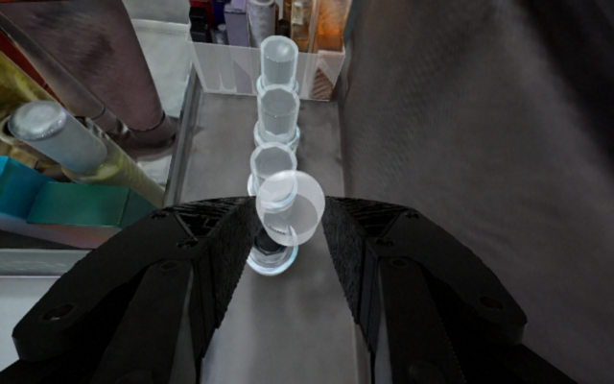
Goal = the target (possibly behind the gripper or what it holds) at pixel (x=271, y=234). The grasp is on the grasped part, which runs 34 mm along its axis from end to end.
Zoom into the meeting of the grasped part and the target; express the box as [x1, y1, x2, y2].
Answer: [240, 180, 370, 310]
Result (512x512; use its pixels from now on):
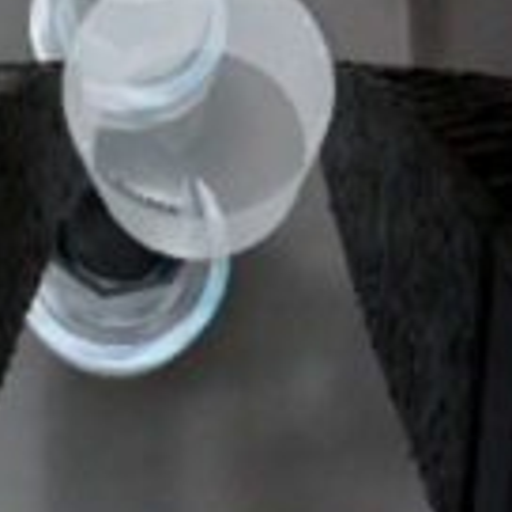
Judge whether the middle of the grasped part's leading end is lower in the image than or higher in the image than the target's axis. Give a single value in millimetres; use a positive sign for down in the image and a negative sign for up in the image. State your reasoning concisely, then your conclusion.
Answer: Bottom at (200, 151), target at (123, 212)
Gap along the axis ≈ 10.3 mm
Pushed straight on, it lands at (195, 168)
Its miss has a component of 45.8 px up in the image
Scale that way ≈ 6.38 px/mm
Offset = 45.8 / 6.38 = 7.2 mm
Answer: -7.2
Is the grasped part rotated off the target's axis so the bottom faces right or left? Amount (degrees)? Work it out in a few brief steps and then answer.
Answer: Bottom at (200, 151)
30 mm back along its center line: (199, 90)
If it were straight, that would be at (220, 83)
The difference has a component of 21.1 px left
At about 8.39 px/mm, that's 21.1 / 8.39 = 2.5 mm
Its back end leans asin(2.5 / 30) = 5° that way, so its bottom points right
Answer: right, 5°
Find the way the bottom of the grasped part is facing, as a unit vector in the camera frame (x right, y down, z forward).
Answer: [-0.06, 0.34, 0.94]
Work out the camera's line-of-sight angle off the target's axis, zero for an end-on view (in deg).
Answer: 12°
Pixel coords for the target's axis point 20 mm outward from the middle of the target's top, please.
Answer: (124, 181)
